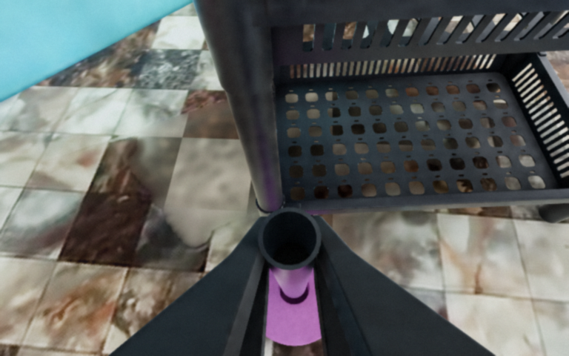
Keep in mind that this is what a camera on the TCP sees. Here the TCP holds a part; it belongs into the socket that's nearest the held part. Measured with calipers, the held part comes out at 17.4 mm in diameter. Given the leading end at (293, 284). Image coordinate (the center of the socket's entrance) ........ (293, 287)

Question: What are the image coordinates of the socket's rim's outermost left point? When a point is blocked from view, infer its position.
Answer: (278, 287)

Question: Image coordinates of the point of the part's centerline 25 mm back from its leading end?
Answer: (293, 281)

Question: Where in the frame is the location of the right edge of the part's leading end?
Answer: (306, 284)

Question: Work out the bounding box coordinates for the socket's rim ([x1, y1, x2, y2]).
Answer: [278, 271, 309, 304]

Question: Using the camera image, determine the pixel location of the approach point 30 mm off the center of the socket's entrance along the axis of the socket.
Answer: (293, 281)

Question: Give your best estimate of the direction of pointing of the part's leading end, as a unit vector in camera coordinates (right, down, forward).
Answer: [0.04, 0.41, 0.91]

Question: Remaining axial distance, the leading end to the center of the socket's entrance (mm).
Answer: Unclear when looking along the axis: about 0 to 16 mm. A side view would settle it.

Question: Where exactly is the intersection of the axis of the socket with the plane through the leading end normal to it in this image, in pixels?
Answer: (293, 287)

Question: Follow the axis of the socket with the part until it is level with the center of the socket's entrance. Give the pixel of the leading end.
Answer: (293, 285)

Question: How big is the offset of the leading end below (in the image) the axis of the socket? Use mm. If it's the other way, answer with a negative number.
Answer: -1.6

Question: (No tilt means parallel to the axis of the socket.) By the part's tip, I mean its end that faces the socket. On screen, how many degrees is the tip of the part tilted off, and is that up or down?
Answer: 2°, up

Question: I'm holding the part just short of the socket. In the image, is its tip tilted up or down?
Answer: Up

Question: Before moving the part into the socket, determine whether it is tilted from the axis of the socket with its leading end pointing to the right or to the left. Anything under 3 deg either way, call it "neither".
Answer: neither
